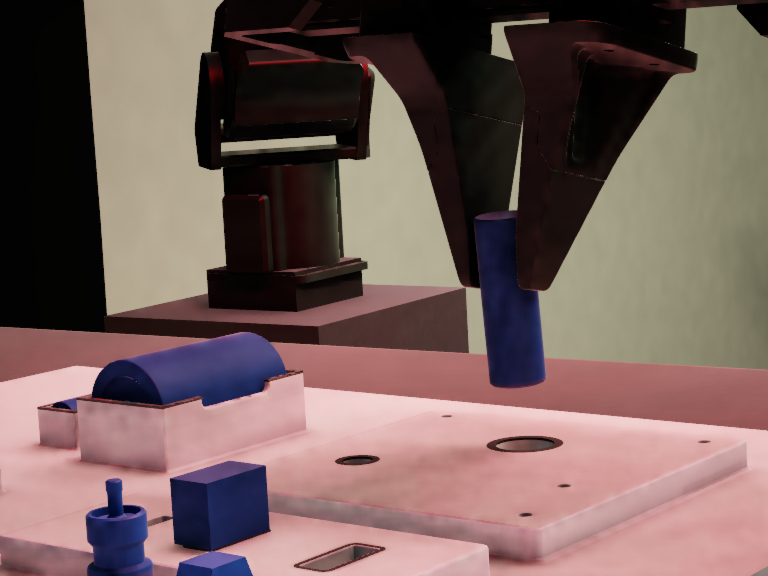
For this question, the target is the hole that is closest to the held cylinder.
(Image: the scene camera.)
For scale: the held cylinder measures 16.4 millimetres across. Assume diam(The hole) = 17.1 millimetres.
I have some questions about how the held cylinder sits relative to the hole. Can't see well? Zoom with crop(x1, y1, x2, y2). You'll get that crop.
crop(300, 186, 690, 576)
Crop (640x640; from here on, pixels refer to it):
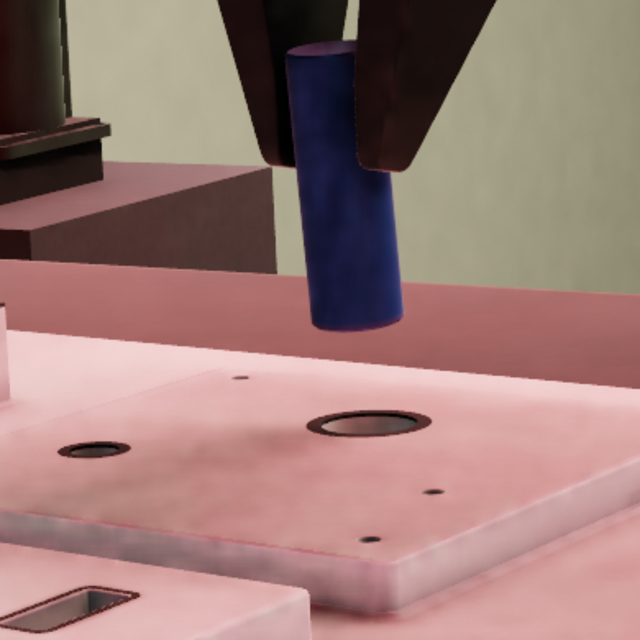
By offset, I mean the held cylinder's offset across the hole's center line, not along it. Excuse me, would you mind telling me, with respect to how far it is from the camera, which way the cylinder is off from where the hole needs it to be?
Too far from the camera
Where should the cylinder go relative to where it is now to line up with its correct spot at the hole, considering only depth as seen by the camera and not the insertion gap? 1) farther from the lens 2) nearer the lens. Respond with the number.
2
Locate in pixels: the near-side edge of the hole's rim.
(369, 433)
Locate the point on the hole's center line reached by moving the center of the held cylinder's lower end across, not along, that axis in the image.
(364, 323)
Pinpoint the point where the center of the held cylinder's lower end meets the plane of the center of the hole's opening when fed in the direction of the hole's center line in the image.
(362, 420)
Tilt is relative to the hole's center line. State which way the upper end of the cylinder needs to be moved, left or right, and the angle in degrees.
Right, 2.9 degrees
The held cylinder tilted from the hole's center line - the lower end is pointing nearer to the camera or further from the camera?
further
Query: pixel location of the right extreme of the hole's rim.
(418, 421)
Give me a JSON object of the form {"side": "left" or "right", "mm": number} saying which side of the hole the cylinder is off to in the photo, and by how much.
{"side": "left", "mm": 1.1}
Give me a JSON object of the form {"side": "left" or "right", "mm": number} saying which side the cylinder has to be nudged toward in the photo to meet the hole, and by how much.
{"side": "right", "mm": 1.1}
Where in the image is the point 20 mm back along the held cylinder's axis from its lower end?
(347, 210)
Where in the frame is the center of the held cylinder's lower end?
(358, 321)
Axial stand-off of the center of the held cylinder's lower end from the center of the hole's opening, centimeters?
1.78 cm
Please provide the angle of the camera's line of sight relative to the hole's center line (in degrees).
77.6 deg
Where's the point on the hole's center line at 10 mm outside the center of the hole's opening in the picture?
(366, 367)
